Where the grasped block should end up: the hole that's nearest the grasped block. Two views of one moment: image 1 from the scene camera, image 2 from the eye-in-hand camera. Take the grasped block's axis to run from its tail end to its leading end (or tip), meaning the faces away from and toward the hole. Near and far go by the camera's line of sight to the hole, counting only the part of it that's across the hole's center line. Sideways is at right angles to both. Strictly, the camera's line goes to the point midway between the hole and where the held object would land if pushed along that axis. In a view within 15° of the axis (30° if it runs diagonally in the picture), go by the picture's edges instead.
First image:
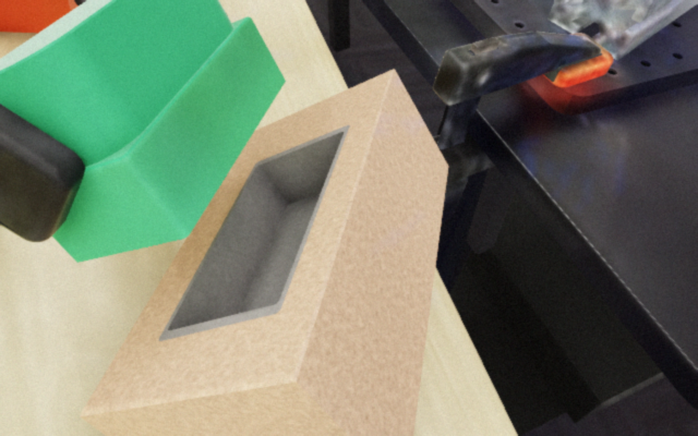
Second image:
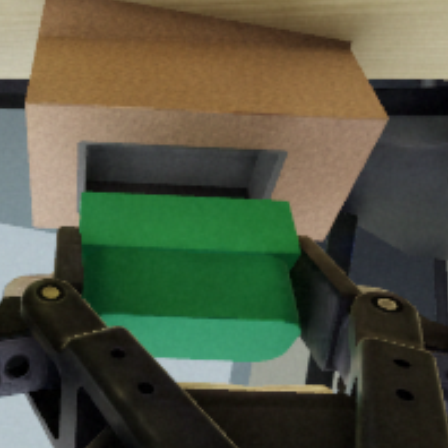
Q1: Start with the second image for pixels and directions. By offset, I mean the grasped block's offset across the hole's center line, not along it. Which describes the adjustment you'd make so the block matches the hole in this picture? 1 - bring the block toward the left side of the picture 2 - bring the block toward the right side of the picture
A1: 2

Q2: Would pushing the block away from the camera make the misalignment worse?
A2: No

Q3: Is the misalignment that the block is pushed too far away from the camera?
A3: No

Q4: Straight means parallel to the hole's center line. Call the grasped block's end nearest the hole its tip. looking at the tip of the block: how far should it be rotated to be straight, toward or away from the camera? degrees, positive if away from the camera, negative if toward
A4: +6°
